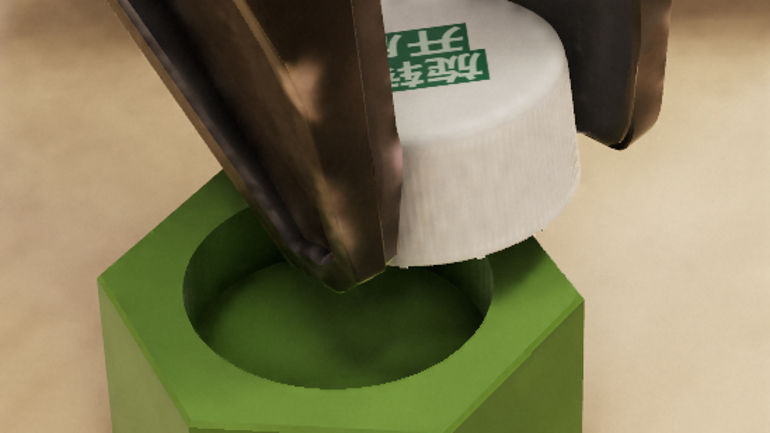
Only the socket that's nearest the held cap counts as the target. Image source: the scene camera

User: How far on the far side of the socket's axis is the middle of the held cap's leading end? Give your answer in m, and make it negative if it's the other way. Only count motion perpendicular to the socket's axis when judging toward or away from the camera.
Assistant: 0.009

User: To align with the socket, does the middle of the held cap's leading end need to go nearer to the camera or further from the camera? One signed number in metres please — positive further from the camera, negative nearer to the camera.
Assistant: -0.009

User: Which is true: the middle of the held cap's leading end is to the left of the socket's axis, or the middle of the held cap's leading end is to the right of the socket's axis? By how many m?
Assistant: right, 0.010 m

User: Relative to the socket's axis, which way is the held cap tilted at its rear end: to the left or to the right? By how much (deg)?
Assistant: left, 5°

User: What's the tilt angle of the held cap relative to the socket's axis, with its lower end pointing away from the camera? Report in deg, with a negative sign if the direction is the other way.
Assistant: -7

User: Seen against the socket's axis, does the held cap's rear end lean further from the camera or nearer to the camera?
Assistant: further

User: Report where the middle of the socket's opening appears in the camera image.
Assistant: [337, 284]

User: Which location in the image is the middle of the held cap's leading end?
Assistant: [432, 187]

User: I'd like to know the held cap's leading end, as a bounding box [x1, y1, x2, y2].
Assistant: [286, 110, 580, 269]

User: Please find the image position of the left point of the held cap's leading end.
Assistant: [286, 202]

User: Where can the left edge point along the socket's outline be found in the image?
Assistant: [182, 288]

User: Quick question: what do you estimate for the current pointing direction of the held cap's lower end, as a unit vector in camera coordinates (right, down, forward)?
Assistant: [0.17, 0.86, 0.49]

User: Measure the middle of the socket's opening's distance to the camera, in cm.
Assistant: 33.0 cm

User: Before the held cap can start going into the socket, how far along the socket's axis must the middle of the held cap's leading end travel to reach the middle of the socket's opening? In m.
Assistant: 0.005 m

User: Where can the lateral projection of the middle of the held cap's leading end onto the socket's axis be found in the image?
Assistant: [335, 245]

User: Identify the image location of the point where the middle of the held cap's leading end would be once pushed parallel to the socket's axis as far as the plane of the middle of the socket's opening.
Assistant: [433, 225]
